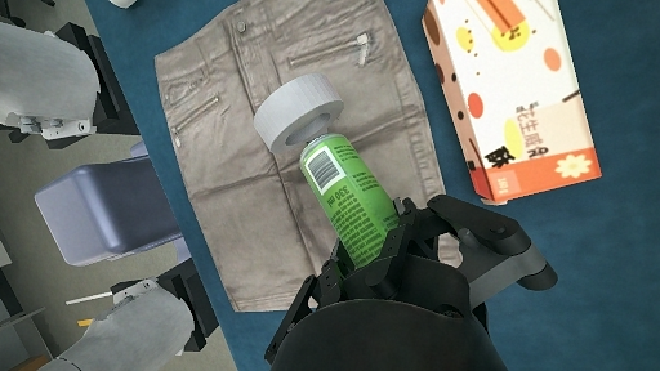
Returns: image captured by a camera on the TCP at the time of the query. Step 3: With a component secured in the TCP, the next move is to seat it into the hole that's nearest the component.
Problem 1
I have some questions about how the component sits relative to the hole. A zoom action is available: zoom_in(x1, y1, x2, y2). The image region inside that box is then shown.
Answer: zoom_in(230, 90, 430, 290)
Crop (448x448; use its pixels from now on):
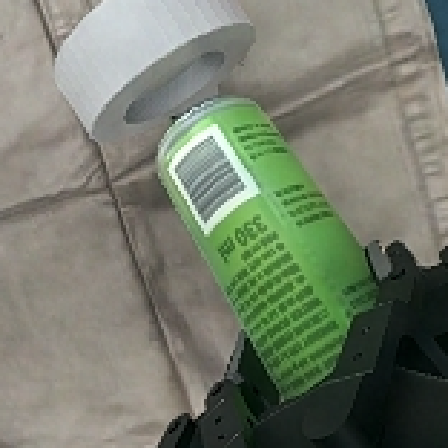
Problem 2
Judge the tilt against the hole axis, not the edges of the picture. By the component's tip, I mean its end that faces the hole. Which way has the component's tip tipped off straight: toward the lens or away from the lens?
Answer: Away from the lens, by 23°.
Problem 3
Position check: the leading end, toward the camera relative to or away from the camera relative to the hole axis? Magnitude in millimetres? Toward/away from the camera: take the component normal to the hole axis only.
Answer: Hard to tell from this view: somewhere between 16.0 mm toward and 5.0 mm away. A closer look or another angle would help.
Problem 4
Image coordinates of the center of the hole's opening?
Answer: [175, 89]
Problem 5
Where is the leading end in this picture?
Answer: [203, 132]
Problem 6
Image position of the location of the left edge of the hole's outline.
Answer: [126, 122]
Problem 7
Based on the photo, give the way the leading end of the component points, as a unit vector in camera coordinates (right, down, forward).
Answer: [-0.48, -0.79, 0.38]
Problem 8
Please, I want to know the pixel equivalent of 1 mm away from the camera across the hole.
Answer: 0.6
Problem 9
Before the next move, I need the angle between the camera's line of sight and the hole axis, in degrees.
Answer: 75°
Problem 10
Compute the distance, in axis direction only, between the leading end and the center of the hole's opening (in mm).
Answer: 26.3 mm
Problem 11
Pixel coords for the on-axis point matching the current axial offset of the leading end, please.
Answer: [204, 134]
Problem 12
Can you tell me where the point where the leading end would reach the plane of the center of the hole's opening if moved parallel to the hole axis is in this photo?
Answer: [173, 85]
